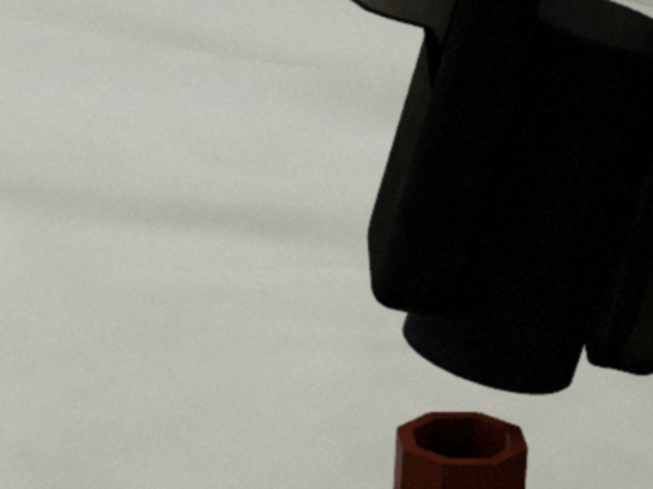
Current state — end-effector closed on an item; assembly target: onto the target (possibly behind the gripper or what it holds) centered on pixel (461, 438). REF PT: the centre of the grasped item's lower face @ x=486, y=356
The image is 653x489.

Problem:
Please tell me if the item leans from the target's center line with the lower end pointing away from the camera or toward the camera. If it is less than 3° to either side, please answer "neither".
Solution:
Toward
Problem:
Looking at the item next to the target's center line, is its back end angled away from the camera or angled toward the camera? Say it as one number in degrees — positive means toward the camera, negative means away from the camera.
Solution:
-4
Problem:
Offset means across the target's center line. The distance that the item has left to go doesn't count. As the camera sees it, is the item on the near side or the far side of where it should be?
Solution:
the far side
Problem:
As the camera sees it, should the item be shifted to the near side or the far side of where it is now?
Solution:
the near side
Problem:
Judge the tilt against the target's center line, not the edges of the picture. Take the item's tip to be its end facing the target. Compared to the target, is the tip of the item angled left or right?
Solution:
Left.
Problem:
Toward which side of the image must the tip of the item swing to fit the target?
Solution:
Right
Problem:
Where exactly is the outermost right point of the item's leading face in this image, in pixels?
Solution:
x=571, y=381
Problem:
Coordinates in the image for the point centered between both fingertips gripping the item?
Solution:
x=514, y=299
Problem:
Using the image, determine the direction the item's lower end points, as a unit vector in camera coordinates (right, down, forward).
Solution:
[-0.26, 0.89, 0.38]
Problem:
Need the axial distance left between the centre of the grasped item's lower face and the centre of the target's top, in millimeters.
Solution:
7 mm
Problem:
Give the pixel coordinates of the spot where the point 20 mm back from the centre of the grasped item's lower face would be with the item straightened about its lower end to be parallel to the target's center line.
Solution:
x=498, y=161
